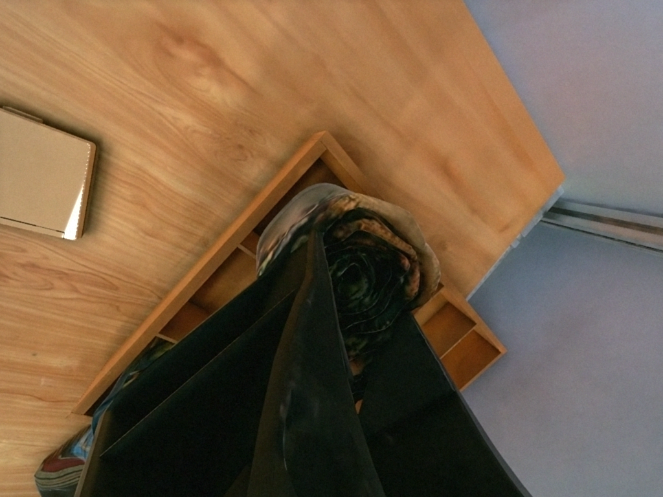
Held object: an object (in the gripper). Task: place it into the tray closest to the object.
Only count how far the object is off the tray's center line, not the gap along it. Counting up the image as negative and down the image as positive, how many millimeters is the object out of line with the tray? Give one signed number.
+7 mm

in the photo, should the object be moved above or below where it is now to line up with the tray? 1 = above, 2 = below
1

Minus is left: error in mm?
-3 mm

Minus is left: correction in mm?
3 mm
